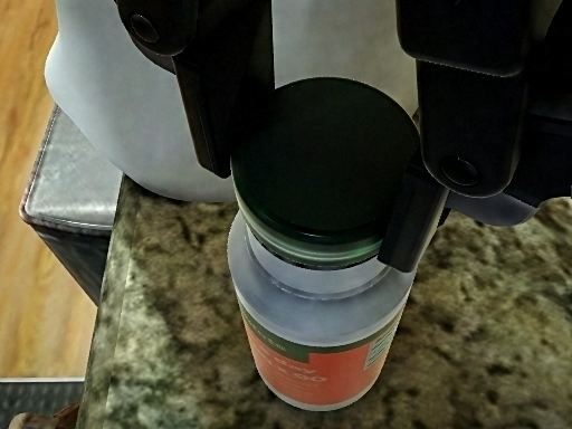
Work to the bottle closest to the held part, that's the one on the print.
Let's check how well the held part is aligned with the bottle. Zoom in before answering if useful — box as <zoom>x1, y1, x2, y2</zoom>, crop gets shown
<zoom>170, 70, 460, 360</zoom>
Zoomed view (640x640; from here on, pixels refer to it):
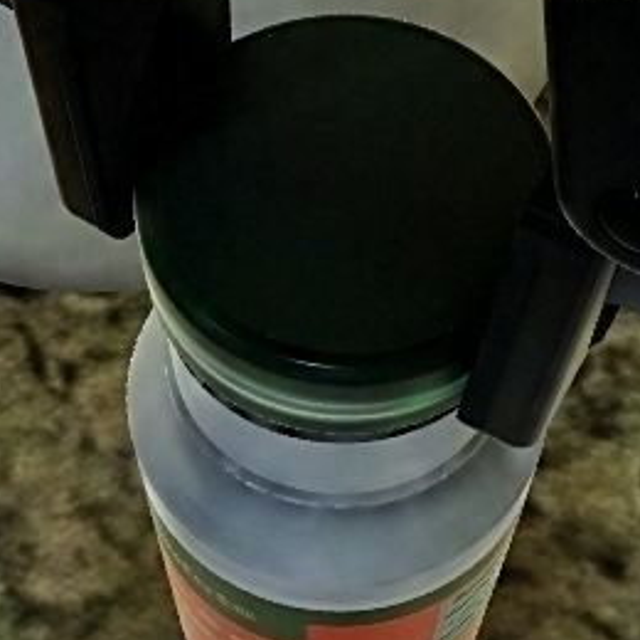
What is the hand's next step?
Swing the held part's upper end 6° away from the viewer, pivoting on its leading end. Then slide it straight on.
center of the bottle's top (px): (339, 282)
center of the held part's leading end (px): (342, 251)
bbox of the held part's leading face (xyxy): [147, 90, 539, 436]
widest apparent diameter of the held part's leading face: 393 px
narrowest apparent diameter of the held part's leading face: 344 px
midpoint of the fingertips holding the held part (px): (333, 263)
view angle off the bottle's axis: 34°
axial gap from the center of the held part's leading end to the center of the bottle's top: 6 mm
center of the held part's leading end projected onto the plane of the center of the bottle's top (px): (340, 284)
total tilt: 6°
